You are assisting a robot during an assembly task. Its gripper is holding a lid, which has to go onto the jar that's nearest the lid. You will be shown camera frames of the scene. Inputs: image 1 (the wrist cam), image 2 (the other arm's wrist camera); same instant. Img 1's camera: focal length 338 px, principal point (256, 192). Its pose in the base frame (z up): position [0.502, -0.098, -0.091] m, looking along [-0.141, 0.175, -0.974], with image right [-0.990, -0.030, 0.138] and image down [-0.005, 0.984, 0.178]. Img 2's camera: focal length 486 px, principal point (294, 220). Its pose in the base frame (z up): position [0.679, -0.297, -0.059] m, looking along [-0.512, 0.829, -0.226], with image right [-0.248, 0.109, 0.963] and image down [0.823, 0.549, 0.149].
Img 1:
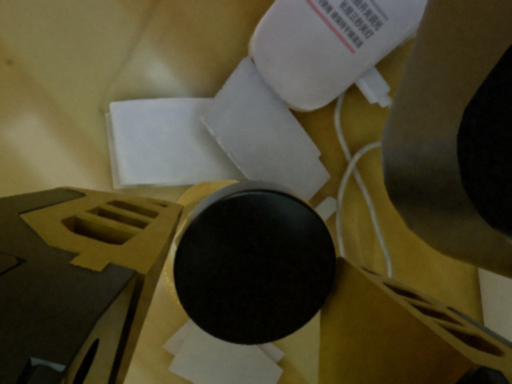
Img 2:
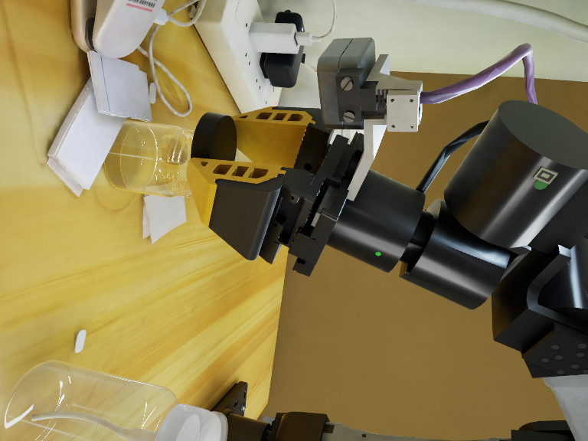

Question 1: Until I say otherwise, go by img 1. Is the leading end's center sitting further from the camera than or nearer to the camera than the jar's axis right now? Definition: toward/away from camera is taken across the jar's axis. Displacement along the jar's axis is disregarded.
Nearer
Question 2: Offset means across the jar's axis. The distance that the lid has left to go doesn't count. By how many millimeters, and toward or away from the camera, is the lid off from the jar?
5.6 mm toward the camera.
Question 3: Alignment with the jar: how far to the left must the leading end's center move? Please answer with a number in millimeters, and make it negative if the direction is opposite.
10.0
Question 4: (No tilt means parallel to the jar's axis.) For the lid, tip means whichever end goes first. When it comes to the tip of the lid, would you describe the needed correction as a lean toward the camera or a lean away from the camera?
Away
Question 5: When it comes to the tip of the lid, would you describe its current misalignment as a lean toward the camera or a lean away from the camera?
Toward
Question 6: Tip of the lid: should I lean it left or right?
Left.
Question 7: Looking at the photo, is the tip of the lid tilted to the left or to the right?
To the right.
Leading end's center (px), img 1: (252, 253)
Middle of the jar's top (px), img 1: (225, 267)
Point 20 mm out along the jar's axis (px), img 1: (229, 293)
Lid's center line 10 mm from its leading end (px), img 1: (255, 266)
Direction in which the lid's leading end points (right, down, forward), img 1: [-0.11, -0.22, 0.97]
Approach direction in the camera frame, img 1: [-0.14, -0.18, 0.97]
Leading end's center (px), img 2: (205, 149)
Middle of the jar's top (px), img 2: (193, 164)
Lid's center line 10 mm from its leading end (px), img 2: (218, 151)
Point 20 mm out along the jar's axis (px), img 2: (220, 168)
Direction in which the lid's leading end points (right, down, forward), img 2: [-0.96, -0.20, 0.20]
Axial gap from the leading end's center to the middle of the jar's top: 7.6 mm
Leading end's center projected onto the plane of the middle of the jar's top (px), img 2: (194, 147)
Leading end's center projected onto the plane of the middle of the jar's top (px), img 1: (249, 245)
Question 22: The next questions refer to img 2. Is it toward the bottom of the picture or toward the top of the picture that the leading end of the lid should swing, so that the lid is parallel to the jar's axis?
Down
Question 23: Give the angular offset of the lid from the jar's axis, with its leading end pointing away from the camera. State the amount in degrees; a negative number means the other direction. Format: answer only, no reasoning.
-1.3
